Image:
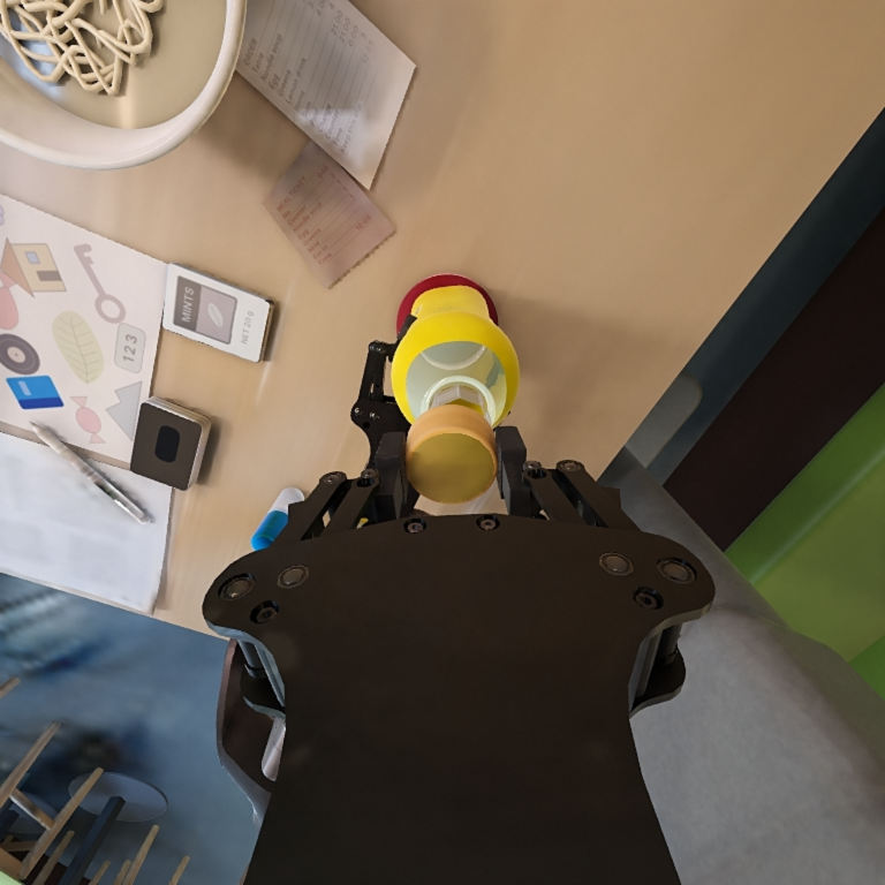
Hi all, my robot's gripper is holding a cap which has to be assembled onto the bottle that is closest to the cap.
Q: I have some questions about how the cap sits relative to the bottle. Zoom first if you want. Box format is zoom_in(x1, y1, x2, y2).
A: zoom_in(370, 340, 530, 500)
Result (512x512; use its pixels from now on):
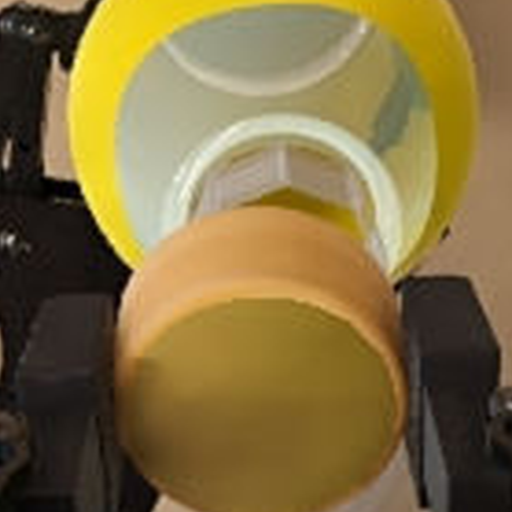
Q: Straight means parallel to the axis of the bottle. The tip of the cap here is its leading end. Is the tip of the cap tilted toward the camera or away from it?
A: toward
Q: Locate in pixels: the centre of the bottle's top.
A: (286, 274)
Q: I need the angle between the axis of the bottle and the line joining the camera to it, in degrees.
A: 24.0
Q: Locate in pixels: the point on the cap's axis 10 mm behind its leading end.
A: (260, 380)
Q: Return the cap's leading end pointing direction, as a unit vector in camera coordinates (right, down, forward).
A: [0.00, -0.52, 0.86]
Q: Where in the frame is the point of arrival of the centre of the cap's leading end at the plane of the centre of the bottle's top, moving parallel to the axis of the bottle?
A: (256, 270)
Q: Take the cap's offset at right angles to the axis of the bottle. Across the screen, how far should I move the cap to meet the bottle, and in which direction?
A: 3.7 mm to the right
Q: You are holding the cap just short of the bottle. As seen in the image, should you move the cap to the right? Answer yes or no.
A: Yes
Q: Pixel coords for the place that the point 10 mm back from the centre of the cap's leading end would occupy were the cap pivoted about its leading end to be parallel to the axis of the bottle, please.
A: (260, 373)
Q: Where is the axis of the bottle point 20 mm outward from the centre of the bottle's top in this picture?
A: (293, 347)
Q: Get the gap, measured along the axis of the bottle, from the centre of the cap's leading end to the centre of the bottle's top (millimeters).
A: 16.8
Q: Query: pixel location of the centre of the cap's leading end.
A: (259, 331)
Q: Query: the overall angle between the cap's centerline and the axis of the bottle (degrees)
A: 4.8
